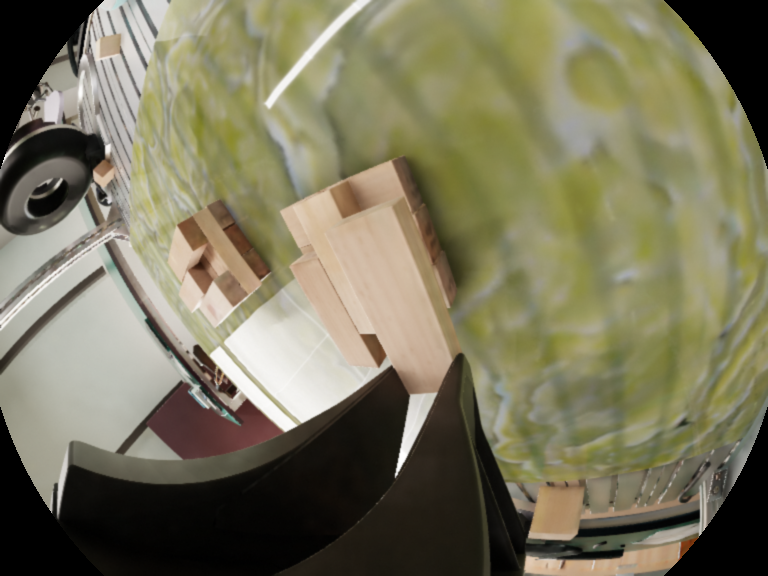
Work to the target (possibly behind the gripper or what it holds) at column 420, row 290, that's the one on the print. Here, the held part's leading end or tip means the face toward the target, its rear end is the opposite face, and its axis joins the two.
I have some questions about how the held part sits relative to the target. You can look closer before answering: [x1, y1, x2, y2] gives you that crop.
[300, 180, 530, 410]
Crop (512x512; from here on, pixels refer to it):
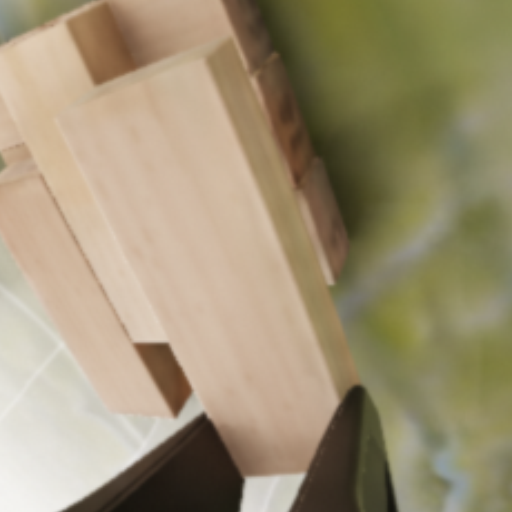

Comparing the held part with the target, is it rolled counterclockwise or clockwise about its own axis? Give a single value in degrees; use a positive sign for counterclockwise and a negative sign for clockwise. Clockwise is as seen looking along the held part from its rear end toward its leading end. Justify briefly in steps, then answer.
Across its leading end, its midline runs from (186, 278) to (316, 250)
Matched to the target, that would run from (186, 276) to (316, 252)
So it's rolled about 2° counterclockwise
Final answer: 2

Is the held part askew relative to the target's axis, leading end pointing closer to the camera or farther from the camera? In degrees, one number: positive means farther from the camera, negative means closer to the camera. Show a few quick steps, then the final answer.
Leading end at (248, 265)
10 mm back along its center line: (235, 299)
If it were straight, that would be at (226, 301)
The difference has a component of 6.4 px closer to the camera
At about 4.39 px/mm, that's 6.4 / 4.39 = 1.5 mm
Its rear end leans asin(1.5 / 10) = 9° that way, so its leading end points farther from the camera
Final answer: 9

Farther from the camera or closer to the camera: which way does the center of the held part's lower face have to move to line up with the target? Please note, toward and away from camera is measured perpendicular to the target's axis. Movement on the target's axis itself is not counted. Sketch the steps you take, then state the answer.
Leading end at (248, 265), target at (268, 244)
Gap along the axis ≈ 24.7 mm
Pushed straight on, it lands at (291, 193)
Its miss has a component of 56.1 px closer to the camera
Scale that way ≈ 3.81 px/mm
Offset = 56.1 / 3.81 = 14.7 mm
Final answer: farther

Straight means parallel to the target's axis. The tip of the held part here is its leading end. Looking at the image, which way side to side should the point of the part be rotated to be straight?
Right

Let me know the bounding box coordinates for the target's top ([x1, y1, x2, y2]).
[198, 187, 337, 293]

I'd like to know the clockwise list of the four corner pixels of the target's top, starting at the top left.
(198, 203), (304, 187), (337, 286), (237, 293)

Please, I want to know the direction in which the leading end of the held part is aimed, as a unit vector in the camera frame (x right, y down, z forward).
[0.29, -0.50, 0.82]

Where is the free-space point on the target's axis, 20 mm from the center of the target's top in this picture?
(234, 302)
